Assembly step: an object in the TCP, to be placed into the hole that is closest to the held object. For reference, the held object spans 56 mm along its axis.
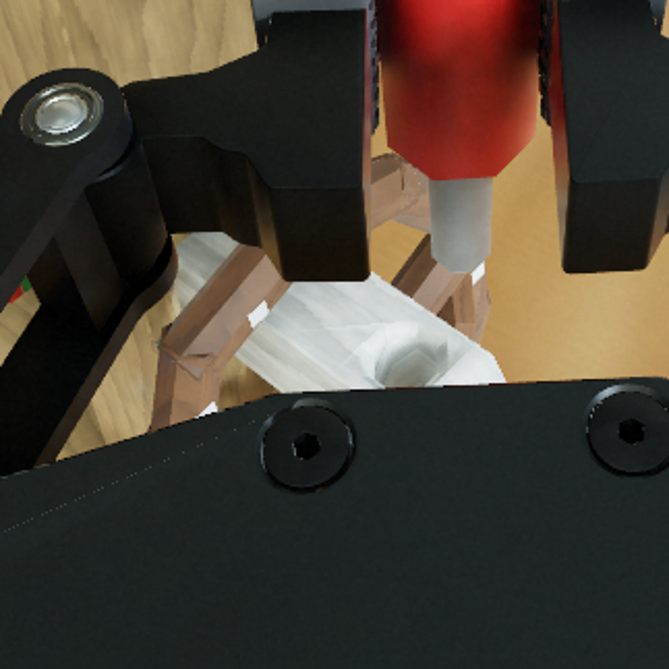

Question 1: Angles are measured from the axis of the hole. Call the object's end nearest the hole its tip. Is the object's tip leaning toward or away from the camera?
It's leaning away from the camera.

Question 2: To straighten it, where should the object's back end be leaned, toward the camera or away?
It should be leaned away from the camera.

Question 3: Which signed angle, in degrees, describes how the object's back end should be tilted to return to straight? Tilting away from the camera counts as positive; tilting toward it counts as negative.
+11.2°

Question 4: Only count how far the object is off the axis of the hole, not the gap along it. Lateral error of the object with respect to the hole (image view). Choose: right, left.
Right

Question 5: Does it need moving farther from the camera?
No.
